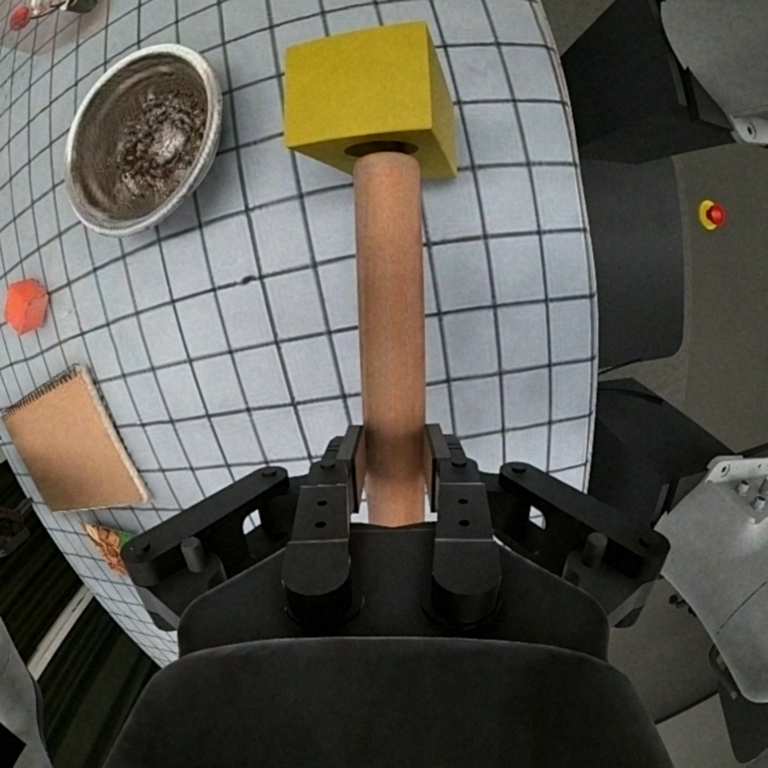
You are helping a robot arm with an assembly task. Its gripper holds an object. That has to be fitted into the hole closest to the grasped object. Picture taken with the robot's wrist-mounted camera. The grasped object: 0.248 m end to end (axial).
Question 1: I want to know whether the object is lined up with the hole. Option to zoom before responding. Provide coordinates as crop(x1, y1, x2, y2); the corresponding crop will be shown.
crop(230, 80, 520, 370)
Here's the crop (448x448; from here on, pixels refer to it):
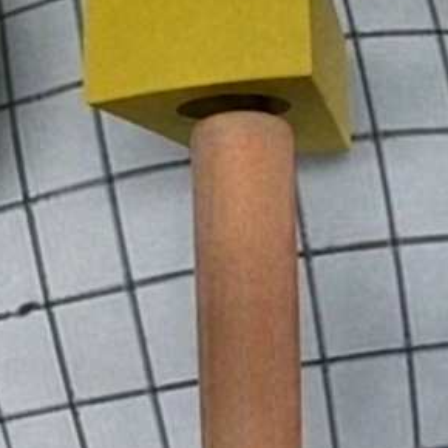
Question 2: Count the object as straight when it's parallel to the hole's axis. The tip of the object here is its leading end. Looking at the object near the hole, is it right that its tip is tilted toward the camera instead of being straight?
No
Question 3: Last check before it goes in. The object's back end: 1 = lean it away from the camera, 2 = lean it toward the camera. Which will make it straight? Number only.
1
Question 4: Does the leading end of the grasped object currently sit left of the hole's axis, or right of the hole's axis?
right
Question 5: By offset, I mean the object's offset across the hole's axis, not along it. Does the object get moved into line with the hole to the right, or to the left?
left
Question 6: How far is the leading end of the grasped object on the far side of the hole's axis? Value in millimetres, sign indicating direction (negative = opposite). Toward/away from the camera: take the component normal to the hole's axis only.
-8.3
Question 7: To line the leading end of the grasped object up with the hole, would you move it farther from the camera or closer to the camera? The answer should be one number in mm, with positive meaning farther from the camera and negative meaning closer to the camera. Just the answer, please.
+8.3
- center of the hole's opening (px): [233, 108]
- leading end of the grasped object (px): [240, 124]
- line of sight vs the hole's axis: 75°
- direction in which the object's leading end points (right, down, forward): [-0.03, -0.98, -0.22]
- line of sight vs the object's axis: 68°
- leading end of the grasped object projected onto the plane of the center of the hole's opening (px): [239, 100]
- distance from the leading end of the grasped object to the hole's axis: 8.5 mm
